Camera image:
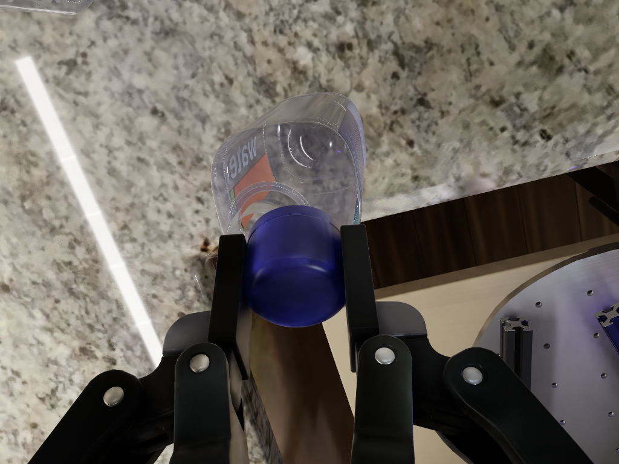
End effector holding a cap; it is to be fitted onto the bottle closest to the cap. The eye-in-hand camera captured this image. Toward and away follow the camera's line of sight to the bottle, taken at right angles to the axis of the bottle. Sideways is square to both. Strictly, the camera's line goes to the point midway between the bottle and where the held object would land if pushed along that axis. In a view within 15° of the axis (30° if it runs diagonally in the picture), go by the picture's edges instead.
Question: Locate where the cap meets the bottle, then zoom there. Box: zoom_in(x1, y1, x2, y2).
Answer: zoom_in(180, 70, 460, 350)
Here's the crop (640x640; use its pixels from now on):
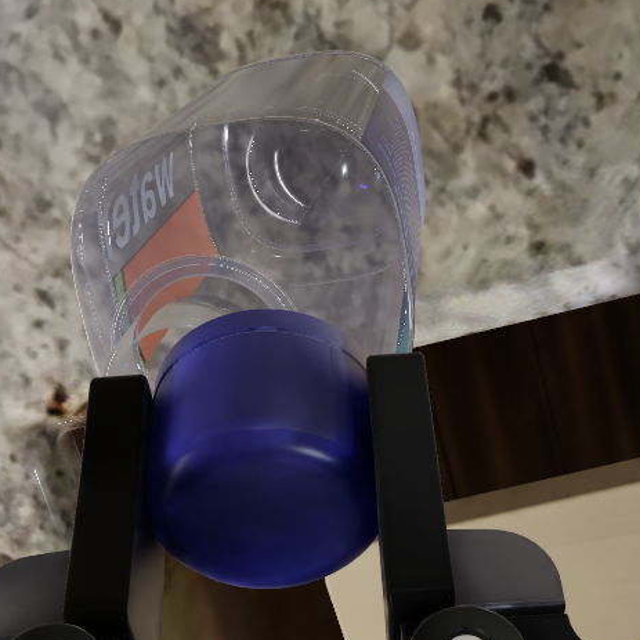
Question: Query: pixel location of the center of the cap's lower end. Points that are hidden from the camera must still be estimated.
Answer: [266, 395]
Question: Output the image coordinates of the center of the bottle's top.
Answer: [183, 395]
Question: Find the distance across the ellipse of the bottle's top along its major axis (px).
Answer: 169
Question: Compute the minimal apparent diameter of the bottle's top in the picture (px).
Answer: 149
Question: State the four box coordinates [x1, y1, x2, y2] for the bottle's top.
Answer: [102, 316, 266, 471]
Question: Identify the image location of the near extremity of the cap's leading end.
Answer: [315, 315]
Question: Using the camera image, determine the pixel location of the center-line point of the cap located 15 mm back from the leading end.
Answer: [266, 474]
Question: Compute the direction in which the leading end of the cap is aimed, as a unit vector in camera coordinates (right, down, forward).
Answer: [-0.02, -0.66, 0.75]
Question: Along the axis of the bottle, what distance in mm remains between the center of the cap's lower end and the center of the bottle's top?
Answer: 11.1 mm
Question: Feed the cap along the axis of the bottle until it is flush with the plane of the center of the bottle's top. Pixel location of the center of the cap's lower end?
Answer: [277, 366]
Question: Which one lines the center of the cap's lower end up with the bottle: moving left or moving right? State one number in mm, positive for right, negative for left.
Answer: -10.7
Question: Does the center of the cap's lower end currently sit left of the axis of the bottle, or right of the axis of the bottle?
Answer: Right
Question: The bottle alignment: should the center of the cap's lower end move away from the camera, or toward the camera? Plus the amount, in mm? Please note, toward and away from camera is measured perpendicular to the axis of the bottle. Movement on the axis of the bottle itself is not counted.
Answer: 10.8 mm away
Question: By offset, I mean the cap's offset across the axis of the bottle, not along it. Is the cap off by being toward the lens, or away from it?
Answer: Toward the lens, 10.8 mm.
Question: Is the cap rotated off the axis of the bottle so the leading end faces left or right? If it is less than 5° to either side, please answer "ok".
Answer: Left
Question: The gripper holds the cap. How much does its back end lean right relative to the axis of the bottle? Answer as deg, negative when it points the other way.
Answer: 15
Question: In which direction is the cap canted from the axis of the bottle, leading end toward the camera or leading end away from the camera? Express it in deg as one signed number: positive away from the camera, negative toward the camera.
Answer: -15
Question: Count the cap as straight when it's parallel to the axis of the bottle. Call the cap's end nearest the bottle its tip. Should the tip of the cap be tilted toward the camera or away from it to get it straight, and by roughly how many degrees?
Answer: Away from the camera, 15°
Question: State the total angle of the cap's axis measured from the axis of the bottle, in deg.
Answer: 21
